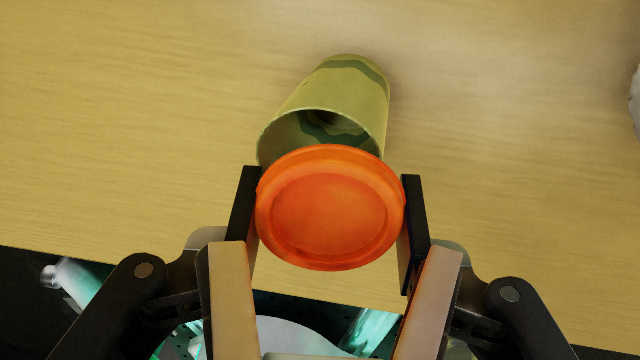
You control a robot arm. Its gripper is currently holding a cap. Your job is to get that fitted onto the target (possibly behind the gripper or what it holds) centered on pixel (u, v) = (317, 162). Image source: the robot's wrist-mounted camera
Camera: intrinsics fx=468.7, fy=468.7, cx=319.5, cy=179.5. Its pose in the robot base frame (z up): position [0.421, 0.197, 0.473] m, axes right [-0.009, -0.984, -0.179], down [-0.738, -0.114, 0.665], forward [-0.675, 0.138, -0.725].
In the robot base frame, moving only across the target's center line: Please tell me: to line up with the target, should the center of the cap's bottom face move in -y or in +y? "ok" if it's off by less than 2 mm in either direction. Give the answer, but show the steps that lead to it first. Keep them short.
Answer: Move right ≈ -7.6 mm, along [-0.19, -0.98, 0.00]
Move away from the camera ≈ -8.5 mm, along [-0.98, 0.19, 0.00]
y: -7.6 × -0.98 + -8.5 × 0.19 = 5.8 mm
Answer: +y
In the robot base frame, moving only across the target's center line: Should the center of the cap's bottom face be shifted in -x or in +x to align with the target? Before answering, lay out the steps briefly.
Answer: Move right ≈ -7.6 mm, along [-0.19, -0.98, 0.00]
Move away from the camera ≈ -8.5 mm, along [-0.98, 0.19, 0.00]
x: -7.6 × -0.19 + -8.5 × -0.98 = 9.8 mm
Answer: +x
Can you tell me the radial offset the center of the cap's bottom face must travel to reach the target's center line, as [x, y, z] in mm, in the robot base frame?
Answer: [9.8, 5.8, 0.0]
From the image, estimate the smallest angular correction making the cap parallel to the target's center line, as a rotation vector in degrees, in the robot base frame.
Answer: [-6, -5, 0]
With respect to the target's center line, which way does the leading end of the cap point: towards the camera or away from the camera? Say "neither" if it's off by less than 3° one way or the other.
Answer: away
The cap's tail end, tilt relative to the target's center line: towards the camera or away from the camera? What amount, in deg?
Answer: towards, 6°
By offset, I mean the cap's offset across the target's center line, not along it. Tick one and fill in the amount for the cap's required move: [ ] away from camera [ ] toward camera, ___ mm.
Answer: Toward camera, 8.5 mm
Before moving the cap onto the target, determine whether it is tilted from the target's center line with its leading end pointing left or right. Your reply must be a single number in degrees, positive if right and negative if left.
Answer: -5
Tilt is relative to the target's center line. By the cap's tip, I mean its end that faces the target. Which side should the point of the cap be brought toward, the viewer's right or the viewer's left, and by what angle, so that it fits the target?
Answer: The viewer's right, 5°
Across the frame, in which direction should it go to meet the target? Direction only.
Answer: left
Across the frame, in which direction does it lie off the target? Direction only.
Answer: right
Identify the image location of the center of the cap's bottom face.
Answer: [328, 207]
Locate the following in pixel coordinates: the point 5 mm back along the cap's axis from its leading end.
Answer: [327, 217]
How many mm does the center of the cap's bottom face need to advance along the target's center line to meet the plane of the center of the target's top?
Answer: 11.5 mm
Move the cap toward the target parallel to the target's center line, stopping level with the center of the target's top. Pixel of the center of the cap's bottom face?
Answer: [333, 184]
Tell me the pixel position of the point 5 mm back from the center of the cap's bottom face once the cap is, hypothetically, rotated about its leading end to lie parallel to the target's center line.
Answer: [325, 218]
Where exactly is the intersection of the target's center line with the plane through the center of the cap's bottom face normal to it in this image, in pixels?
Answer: [310, 184]
